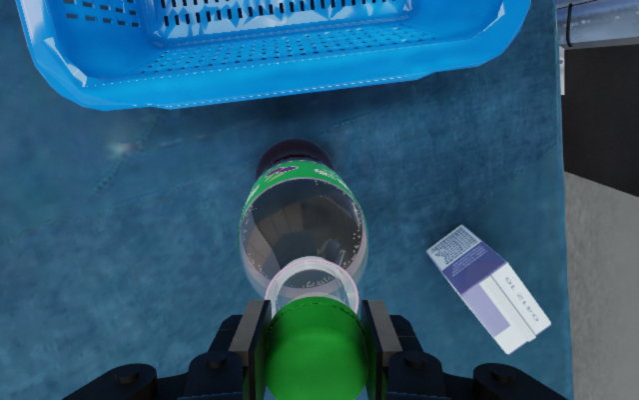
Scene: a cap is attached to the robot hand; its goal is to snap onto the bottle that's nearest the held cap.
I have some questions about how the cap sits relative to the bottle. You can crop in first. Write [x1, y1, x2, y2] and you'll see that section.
[240, 230, 410, 400]
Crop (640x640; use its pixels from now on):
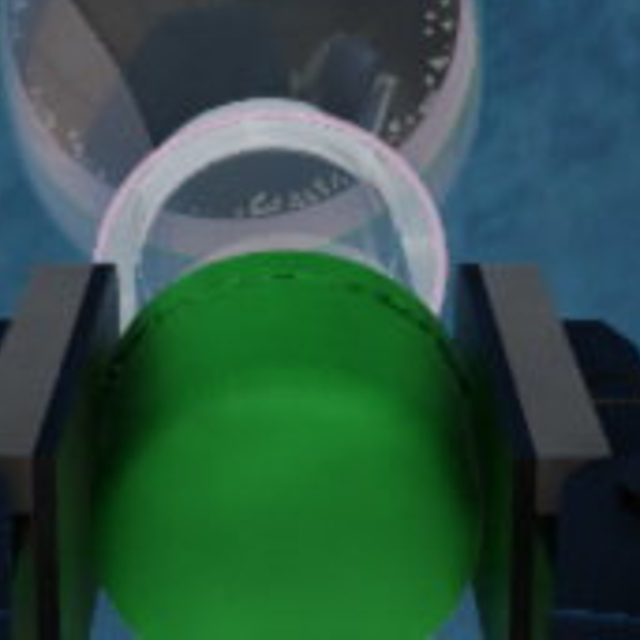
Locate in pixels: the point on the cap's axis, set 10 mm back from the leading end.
(285, 488)
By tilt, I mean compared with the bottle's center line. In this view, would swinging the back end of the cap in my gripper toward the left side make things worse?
Yes
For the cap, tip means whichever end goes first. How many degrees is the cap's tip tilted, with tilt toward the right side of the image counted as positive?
4.4°
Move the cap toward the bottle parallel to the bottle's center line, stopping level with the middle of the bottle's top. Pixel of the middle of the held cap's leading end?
(283, 395)
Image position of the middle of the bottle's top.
(283, 369)
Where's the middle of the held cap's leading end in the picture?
(285, 408)
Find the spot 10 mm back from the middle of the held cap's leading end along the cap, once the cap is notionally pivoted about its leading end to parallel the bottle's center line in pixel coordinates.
(294, 479)
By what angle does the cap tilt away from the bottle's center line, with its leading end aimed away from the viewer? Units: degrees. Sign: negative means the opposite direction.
-4.4
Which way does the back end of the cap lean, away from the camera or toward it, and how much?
Away from the camera, 4.4 degrees.
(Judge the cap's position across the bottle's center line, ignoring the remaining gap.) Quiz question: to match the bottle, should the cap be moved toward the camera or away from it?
Toward it
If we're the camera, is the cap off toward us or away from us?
away from us
